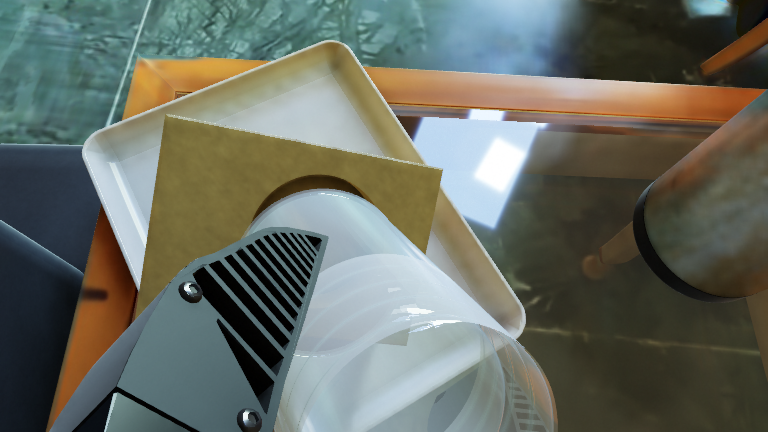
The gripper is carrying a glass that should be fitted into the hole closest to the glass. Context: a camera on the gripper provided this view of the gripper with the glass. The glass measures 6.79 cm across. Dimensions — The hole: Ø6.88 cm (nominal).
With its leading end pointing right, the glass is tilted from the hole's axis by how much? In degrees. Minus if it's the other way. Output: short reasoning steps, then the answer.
Leading end at (321, 274)
50 mm back along its center line: (347, 316)
If it were straight, that would be at (344, 317)
The difference has a component of 3.1 px right
At about 3.26 px/mm, that's 3.1 / 3.26 = 1.0 mm
Its rear end leans asin(1.0 / 50) = 1° that way, so its leading end points left
Final answer: -1
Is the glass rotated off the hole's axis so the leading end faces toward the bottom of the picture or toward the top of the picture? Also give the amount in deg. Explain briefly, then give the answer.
Leading end at (321, 274)
50 mm back along its center line: (347, 316)
If it were straight, that would be at (344, 317)
The difference has a component of 0.7 px toward the top of the picture
At about 3.15 px/mm, that's 0.7 / 3.15 = 0.2 mm
Its rear end leans asin(0.2 / 50) = 0° that way
Final answer: 0°
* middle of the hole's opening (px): (318, 242)
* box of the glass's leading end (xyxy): [232, 188, 403, 356]
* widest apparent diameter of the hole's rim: 138 px
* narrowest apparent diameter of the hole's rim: 132 px
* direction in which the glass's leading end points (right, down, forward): [-0.27, -0.15, 0.95]
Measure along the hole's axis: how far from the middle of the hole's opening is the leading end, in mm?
Unclear from nearly end-on: probably 48 to 76 mm. A side view would settle it.
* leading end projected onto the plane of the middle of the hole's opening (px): (304, 242)
